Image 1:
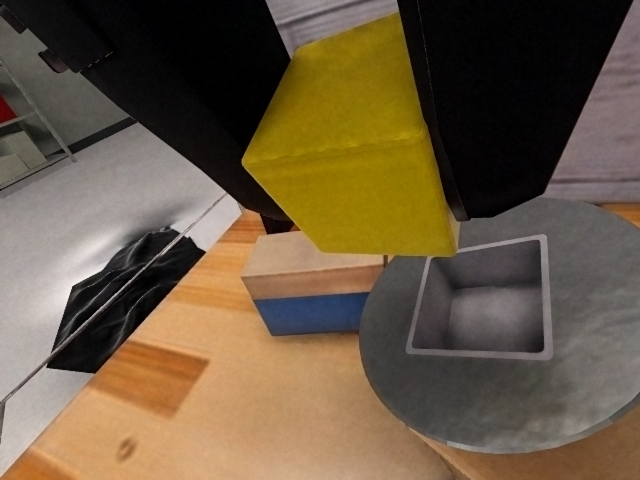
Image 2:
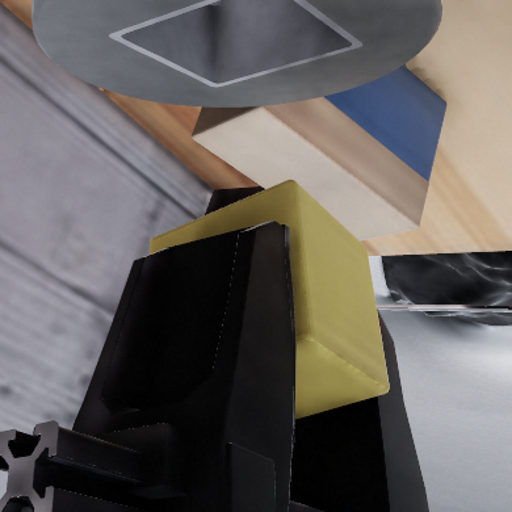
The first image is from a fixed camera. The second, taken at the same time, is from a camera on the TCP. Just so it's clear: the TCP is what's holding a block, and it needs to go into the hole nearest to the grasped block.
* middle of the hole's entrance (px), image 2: [239, 40]
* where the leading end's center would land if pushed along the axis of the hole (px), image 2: [251, 42]
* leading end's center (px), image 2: [261, 241]

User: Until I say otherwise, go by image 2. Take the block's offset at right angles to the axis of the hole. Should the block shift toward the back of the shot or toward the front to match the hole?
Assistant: Toward the front
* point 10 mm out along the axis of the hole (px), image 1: [458, 270]
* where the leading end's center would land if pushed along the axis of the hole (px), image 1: [467, 298]
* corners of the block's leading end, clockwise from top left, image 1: [351, 153], [469, 136], [457, 259], [320, 254]
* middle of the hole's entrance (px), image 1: [474, 294]

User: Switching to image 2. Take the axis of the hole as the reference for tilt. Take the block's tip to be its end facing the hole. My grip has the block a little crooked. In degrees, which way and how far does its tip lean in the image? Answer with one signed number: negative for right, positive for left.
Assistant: 2°

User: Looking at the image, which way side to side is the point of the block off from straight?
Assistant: Left
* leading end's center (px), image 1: [394, 196]
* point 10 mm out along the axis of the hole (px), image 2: [242, 92]

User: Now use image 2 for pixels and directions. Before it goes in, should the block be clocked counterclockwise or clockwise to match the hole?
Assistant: counterclockwise

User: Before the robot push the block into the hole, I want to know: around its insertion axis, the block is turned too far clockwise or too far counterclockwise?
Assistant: Too far clockwise
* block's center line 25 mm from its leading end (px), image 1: [350, 98]

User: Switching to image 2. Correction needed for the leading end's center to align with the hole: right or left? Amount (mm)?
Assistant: left, 2.1 mm

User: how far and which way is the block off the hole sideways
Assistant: 2.1 mm right
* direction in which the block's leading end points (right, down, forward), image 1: [0.44, 0.51, 0.74]
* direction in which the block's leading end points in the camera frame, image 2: [-0.08, -0.86, 0.51]

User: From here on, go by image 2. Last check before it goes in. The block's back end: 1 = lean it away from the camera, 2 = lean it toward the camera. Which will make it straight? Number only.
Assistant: 1

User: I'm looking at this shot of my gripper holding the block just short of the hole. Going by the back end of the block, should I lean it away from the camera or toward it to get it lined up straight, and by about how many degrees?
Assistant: Away from the camera, 22°
